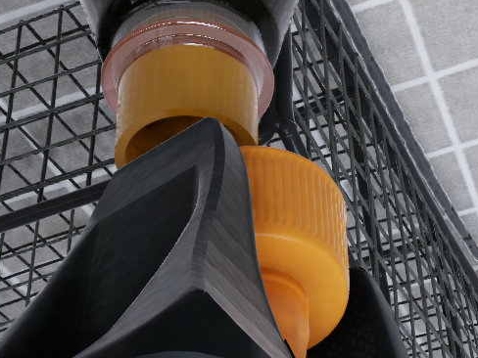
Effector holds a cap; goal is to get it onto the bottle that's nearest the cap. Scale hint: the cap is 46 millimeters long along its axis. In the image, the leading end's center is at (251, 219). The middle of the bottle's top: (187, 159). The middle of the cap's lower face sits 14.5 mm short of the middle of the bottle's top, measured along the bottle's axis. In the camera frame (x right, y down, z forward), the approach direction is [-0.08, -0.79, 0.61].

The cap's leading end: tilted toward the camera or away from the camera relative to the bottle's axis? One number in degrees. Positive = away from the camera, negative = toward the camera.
+9
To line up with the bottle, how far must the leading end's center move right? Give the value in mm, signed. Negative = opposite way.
-10.7
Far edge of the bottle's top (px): (189, 206)
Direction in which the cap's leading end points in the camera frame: [-0.10, -0.68, 0.73]
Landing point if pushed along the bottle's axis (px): (249, 156)
